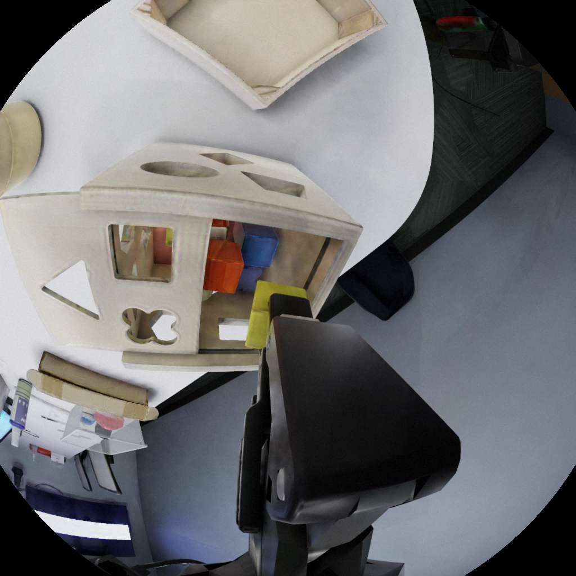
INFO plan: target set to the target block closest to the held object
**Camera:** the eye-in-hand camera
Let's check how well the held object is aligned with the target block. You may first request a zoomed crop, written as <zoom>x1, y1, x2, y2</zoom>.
<zoom>200, 210, 340, 350</zoom>
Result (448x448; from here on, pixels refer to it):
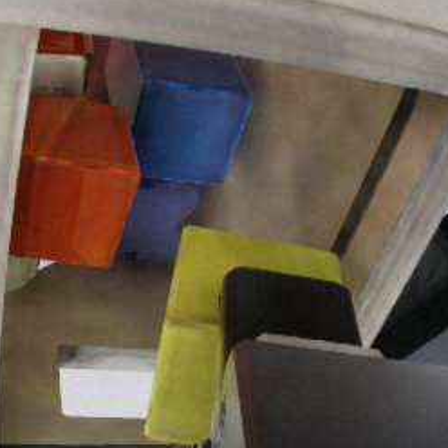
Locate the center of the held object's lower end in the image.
[246, 297]
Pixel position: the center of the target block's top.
[186, 137]
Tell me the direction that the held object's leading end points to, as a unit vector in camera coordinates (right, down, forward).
[0.00, -0.58, 0.81]
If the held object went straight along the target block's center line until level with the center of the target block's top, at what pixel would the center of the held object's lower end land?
[192, 132]
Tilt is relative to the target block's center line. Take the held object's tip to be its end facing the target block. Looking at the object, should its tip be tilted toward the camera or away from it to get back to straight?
toward
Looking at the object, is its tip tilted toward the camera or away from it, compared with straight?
away
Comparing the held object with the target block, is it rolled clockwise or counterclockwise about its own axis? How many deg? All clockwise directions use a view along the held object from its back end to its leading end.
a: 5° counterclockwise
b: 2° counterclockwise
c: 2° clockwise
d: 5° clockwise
a
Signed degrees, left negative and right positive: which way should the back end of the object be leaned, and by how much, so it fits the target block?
+14°
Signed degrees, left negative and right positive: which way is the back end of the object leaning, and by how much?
-14°
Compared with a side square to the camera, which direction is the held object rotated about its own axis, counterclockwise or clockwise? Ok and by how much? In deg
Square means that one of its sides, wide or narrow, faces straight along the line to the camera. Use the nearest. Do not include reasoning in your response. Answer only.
Clockwise, 9°
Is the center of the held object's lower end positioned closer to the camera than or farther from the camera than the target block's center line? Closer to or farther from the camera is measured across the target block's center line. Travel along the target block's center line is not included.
Closer
